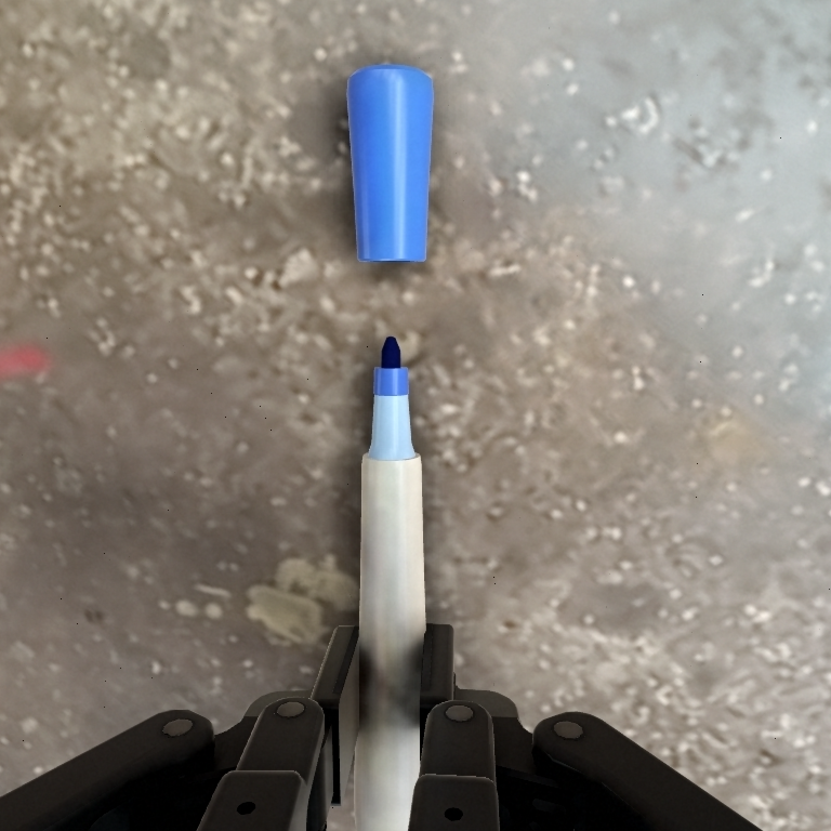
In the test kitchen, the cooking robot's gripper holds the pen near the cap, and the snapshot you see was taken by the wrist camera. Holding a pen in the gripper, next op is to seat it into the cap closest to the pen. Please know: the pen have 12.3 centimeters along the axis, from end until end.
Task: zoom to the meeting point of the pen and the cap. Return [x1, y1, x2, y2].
[280, 210, 550, 480]
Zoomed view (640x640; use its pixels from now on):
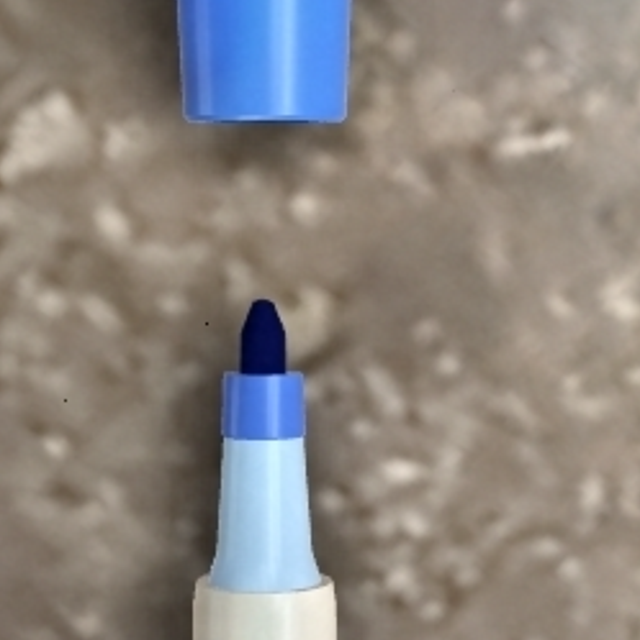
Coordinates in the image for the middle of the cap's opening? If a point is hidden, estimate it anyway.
[264, 121]
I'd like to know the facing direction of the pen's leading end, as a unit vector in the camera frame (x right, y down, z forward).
[0.00, -0.99, -0.13]
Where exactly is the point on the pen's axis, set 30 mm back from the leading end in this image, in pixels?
[264, 607]
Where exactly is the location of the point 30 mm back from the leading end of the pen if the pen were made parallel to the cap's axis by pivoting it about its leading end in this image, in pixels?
[265, 600]
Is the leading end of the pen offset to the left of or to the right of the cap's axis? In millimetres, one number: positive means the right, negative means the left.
-0.4
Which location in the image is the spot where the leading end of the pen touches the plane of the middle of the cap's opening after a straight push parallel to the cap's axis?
[261, 122]
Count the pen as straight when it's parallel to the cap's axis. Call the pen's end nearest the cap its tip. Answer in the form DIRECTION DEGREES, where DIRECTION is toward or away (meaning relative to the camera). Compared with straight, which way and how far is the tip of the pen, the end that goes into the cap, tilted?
away 5
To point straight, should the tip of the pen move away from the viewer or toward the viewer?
toward
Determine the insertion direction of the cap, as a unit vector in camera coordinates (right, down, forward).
[0.00, -0.98, -0.22]
